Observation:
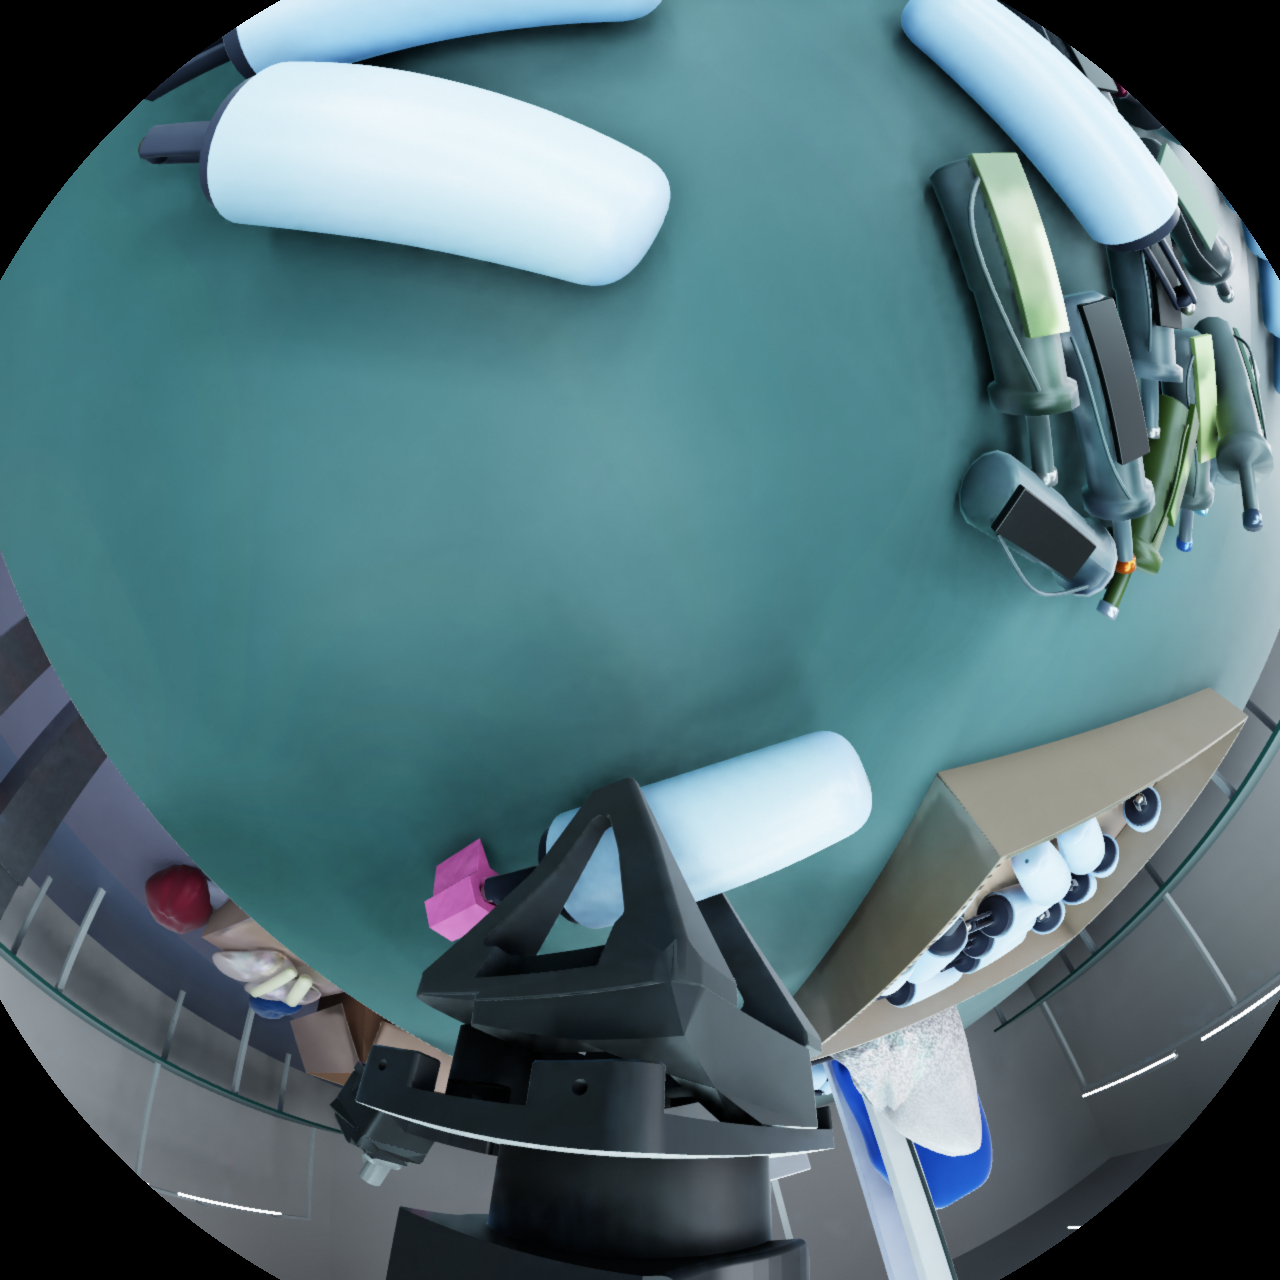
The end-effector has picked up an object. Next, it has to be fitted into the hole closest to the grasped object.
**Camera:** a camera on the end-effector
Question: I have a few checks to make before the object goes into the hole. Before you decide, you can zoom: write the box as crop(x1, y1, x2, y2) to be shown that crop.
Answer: crop(440, 850, 540, 950)
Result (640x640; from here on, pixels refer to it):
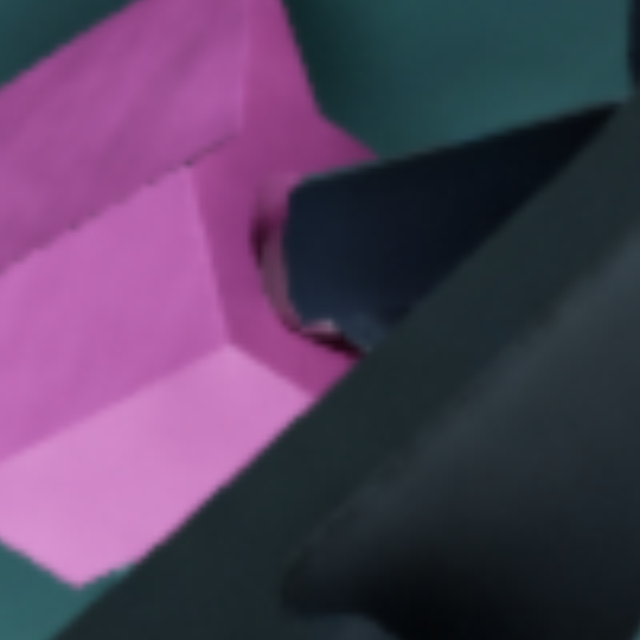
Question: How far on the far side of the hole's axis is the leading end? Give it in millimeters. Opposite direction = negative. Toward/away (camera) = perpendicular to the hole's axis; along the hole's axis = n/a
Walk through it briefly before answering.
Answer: Leading end at x=276, y=283, hole at x=335, y=266
Gap along the axis ≈ 0.2 mm
Pushed straight in, it lands at x=274, y=284
Its miss has a component of 61.8 px towards the camera
Scale that way ≈ 11.54 px/mm
Offset = 61.8 / 11.54 = 5.4 mm
Answer: -5.4
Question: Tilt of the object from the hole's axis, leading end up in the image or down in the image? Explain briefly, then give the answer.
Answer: Leading end at x=276, y=283
10 mm back along its center line: x=405, y=255
If it were straight, that would be at x=385, y=223
The difference has a component of 37.0 px down in the image
At about 17.81 px/mm, that's 37.0 / 17.81 = 2.1 mm
Its rear end leans asin(2.1 / 10) = 12° that way, so its leading end points up in the image
Answer: Up
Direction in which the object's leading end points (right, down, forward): [-0.87, 0.42, 0.26]
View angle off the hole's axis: 46°
